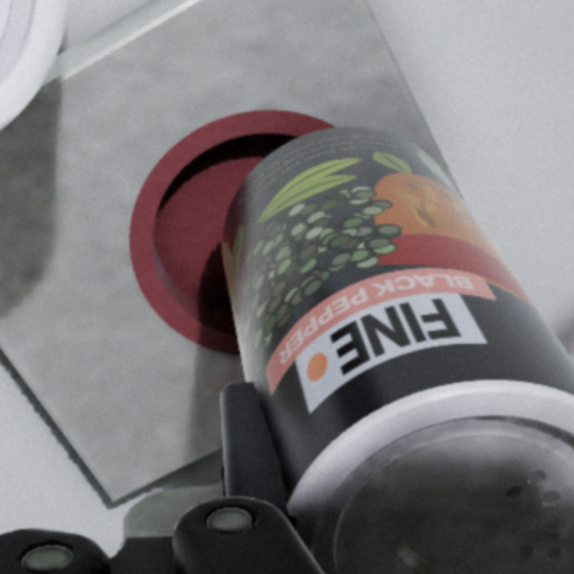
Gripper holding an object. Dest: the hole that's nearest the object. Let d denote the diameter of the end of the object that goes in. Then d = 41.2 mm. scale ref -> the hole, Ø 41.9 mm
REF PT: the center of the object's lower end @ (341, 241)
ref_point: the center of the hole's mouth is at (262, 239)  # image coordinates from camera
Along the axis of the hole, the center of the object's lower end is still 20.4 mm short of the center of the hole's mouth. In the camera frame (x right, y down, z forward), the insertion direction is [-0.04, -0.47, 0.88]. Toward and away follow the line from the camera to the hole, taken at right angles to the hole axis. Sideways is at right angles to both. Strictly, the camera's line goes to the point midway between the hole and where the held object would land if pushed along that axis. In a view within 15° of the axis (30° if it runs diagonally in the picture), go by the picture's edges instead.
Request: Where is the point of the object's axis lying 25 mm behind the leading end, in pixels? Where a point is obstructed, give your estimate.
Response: (367, 305)
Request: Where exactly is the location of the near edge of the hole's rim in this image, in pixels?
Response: (226, 140)
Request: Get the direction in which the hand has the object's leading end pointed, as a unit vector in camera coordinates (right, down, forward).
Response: [-0.04, -0.47, 0.88]
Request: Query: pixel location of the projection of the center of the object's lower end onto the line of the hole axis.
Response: (275, 285)
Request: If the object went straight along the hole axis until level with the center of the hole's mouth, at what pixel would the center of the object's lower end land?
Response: (322, 198)
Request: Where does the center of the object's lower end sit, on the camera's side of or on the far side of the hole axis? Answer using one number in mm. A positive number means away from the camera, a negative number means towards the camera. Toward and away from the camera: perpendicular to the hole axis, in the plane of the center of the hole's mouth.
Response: -4
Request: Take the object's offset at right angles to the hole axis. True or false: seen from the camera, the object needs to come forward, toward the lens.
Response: False
